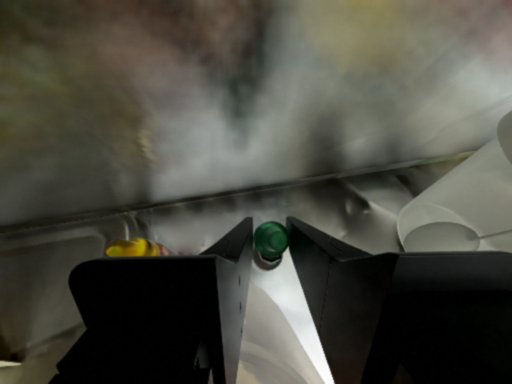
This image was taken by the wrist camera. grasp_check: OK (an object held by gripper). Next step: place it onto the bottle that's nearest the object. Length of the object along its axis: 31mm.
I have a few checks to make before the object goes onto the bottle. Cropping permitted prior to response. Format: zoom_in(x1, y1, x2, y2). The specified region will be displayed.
zoom_in(230, 170, 330, 270)
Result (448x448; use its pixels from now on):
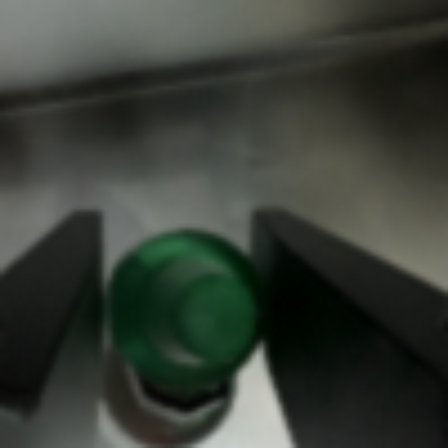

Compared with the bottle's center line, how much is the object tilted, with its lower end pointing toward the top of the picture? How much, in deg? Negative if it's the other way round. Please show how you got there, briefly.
Lower end at (175, 303)
30 mm back along its center line: (201, 313)
If it were straight, that would be at (199, 237)
The difference has a component of 73.6 px toward the bottom of the picture
At about 9.45 px/mm, that's 73.6 / 9.45 = 7.8 mm
Its upper end leans asin(7.8 / 30) = 15° that way, so its lower end points toward the top of the picture
Answer: 15

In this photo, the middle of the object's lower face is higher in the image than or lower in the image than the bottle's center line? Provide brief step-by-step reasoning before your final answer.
Lower end at (175, 303), bottle at (182, 354)
Gap along the axis ≈ 5.9 mm
Pushed straight on, it lands at (172, 313)
Its miss has a component of 41.5 px toward the top of the picture
Scale that way ≈ 7.05 px/mm
Offset = 41.5 / 7.05 = 5.9 mm
Answer: higher
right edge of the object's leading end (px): (248, 304)
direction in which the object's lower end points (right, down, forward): [-0.01, 0.22, 0.97]
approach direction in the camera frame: [-0.02, 0.47, 0.88]
